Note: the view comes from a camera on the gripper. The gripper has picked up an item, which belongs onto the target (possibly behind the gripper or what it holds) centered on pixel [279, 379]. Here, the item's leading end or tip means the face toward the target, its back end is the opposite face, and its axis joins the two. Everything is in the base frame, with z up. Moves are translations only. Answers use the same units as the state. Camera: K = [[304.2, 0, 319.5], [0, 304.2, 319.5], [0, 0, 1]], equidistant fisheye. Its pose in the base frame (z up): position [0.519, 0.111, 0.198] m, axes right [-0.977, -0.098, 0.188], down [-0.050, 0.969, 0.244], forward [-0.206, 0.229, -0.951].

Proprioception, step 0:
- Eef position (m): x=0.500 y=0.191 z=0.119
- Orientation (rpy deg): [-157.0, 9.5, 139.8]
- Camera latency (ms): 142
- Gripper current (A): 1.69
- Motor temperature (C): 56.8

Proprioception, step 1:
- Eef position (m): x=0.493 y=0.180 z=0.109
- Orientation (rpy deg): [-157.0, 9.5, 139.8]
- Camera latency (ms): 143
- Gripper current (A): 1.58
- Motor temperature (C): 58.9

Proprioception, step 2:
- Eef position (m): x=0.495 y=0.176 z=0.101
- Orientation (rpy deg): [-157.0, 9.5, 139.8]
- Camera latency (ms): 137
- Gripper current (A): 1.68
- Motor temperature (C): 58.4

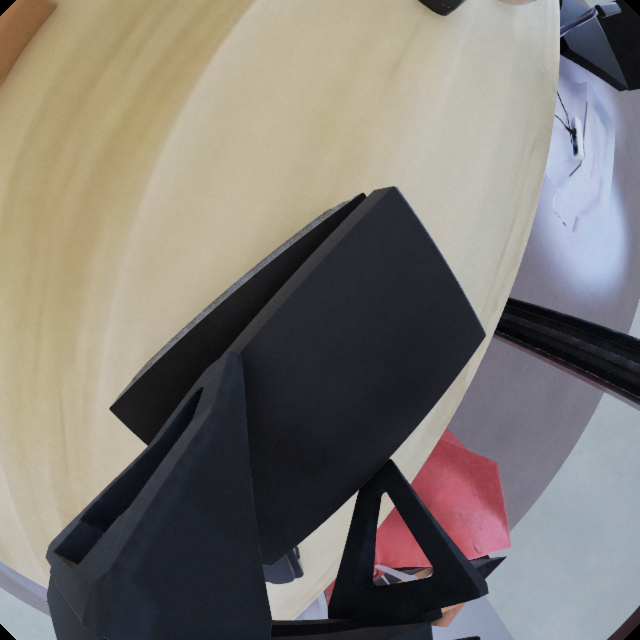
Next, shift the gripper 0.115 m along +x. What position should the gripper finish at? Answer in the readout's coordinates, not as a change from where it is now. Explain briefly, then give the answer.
Now at x=0.495 y=0.176 z=0.101
Move by x=0.115 y=0.000 z=0.000
x: 0.495 + 0.115 = 0.610
y: 0.176 + 0.000 = 0.176
z: 0.101 + 0.000 = 0.101
Answer: x=0.610 y=0.176 z=0.101
